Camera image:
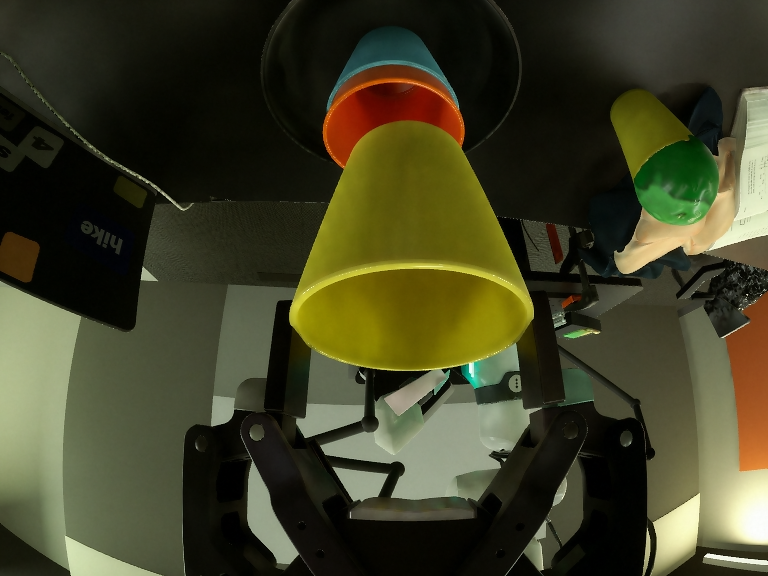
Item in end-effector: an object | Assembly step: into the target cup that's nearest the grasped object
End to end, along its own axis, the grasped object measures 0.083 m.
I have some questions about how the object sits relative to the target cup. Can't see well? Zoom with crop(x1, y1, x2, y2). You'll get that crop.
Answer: crop(200, 10, 650, 460)
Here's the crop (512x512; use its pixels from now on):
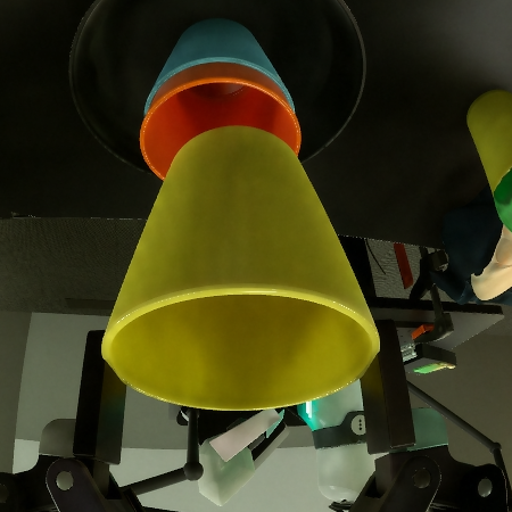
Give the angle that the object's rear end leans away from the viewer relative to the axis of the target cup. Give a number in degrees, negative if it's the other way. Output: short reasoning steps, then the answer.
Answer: If it were straight, the object would be seen about 46° from end-on
It's seen about 38° from end-on
Its rear end leans 46 - 38 = 8° toward the viewer, so its leading end points away from the viewer
=> -8
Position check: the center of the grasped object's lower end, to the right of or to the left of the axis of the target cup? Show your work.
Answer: Leading end at (235, 180), target cup at (220, 145)
Gap along the axis ≈ 32.4 mm
Pushed straight in, it lands at (232, 132)
Its miss has a component of 12.7 px to the right
Scale that way ≈ 2.11 px/mm
Offset = 12.7 / 2.11 = 6.0 mm
=> Right
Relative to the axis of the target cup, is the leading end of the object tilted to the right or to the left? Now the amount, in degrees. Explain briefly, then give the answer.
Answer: Leading end at (235, 180)
50 mm back along its center line: (239, 275)
If it were straight, that would be at (241, 286)
The difference has a component of 2.1 px to the left
At about 2.99 px/mm, that's 2.1 / 2.99 = 0.7 mm
Its rear end leans asin(0.7 / 50) = 1° that way, so its leading end points to the right
=> Right, 1°
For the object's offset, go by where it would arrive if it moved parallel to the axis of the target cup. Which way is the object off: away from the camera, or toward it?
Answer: toward
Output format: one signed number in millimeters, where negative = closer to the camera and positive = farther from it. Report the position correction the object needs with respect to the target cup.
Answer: 8.1
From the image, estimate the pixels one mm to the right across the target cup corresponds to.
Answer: 2.1
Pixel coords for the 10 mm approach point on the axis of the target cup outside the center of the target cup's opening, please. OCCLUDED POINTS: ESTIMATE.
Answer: (221, 159)
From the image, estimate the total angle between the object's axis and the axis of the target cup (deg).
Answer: 8°
